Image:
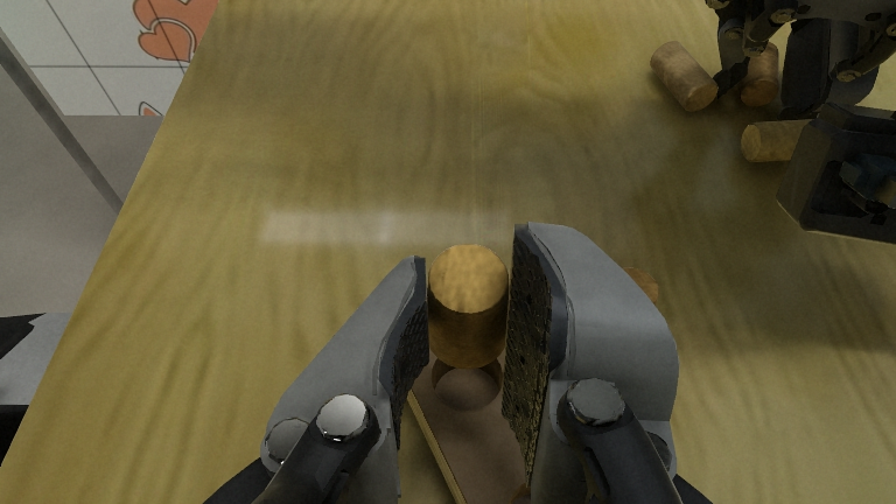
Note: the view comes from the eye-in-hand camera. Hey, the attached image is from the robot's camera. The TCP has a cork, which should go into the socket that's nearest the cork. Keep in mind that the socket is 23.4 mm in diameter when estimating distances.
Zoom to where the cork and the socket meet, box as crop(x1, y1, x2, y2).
crop(280, 184, 600, 504)
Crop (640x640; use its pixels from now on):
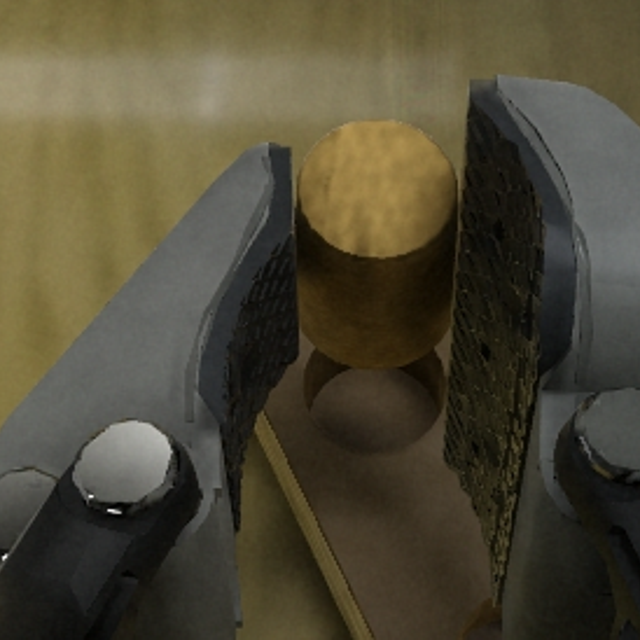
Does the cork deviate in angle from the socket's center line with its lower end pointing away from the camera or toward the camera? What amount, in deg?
away, 6 deg
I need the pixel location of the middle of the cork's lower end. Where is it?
(374, 290)
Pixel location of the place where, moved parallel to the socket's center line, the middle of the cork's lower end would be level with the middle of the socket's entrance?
(373, 404)
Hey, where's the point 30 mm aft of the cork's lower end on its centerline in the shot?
(377, 186)
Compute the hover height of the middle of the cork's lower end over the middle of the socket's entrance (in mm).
38.2 mm
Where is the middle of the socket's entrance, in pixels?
(374, 383)
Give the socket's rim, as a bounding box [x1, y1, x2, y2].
[302, 318, 446, 453]
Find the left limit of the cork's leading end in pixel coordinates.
(290, 288)
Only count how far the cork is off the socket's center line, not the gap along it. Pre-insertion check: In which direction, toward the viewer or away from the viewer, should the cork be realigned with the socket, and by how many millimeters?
Away from the viewer, 3.7 mm
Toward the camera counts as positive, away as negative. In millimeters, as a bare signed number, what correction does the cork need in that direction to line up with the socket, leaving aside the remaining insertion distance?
-3.7
